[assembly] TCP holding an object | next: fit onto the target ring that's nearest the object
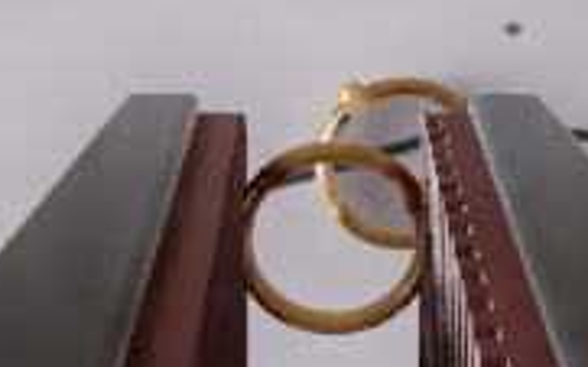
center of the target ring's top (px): [399, 162]
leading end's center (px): [339, 229]
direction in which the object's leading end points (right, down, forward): [-0.03, -0.33, 0.94]
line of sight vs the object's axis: 20.9°
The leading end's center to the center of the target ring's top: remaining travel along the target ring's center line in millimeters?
Hard to tell when looking along the axis: roughly 13 to 28 mm. A side view would help.
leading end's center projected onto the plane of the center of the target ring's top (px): [339, 168]
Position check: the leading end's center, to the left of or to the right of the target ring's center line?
left
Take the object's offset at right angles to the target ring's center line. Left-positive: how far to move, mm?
-4.3 mm
